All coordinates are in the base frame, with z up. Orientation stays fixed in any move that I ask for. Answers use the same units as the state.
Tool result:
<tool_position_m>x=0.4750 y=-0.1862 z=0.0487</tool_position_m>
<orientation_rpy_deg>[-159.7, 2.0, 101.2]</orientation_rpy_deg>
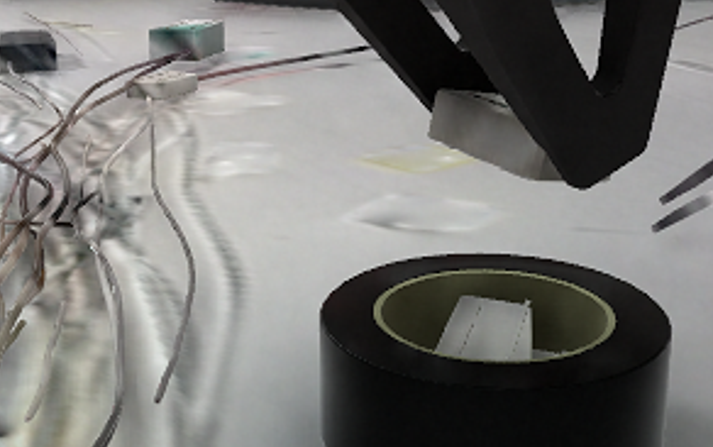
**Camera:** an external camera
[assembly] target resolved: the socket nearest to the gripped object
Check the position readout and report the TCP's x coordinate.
0.4750 m

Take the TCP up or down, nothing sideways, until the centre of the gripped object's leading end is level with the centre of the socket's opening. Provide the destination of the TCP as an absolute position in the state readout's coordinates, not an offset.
x=0.4750 y=-0.1862 z=0.0237

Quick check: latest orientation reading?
[-159.7, 2.0, 101.2]

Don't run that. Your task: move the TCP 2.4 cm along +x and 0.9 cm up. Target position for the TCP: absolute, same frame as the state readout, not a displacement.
x=0.4990 y=-0.1862 z=0.0577
